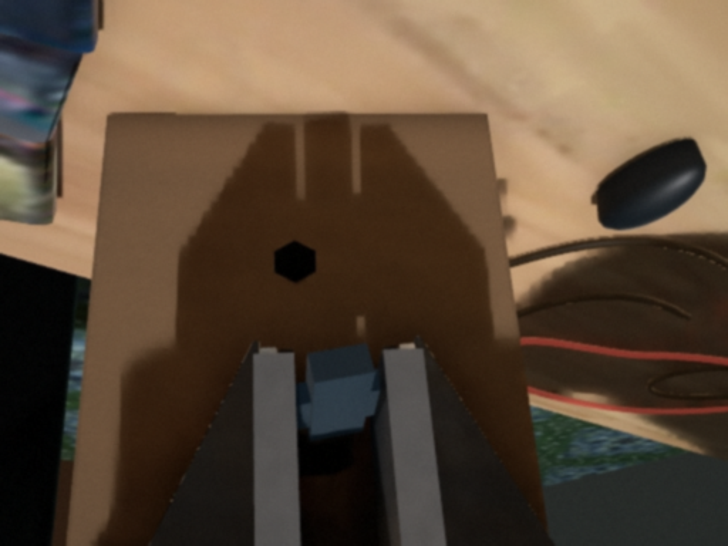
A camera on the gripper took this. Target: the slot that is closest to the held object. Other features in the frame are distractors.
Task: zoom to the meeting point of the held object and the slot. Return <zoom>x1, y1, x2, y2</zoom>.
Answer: <zoom>190, 236, 500, 546</zoom>
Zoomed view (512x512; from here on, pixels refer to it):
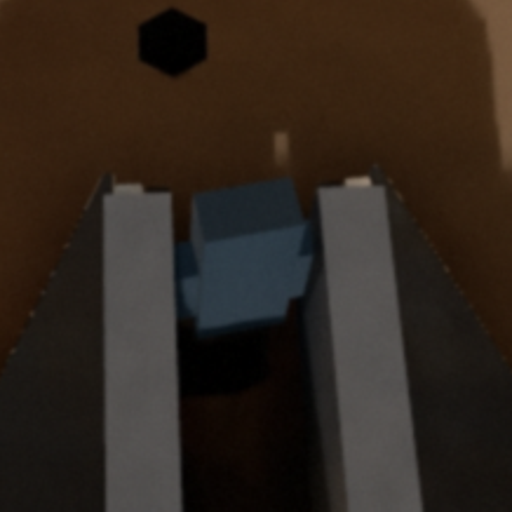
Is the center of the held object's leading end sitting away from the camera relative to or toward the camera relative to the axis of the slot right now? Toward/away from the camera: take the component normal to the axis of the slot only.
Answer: Away
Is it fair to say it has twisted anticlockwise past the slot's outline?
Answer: Yes
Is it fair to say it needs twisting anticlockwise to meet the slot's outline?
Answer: No
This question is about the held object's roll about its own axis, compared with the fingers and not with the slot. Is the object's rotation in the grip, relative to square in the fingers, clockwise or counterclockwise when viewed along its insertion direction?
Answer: Counterclockwise
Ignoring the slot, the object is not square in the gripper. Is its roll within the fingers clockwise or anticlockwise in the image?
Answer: Anticlockwise
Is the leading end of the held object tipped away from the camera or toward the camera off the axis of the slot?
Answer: Toward
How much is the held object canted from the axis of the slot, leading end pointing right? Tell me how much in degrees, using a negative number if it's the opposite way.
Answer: -0.1
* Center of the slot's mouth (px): (179, 352)
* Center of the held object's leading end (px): (235, 307)
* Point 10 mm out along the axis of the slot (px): (179, 326)
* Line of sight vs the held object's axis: 22.1°
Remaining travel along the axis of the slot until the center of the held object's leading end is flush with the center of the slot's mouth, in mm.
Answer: Unclear when looking along the axis: roughly 2 to 19 mm. A side view would settle it.
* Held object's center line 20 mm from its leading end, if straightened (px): (244, 243)
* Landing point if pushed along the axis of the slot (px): (233, 329)
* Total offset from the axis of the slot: 6 mm
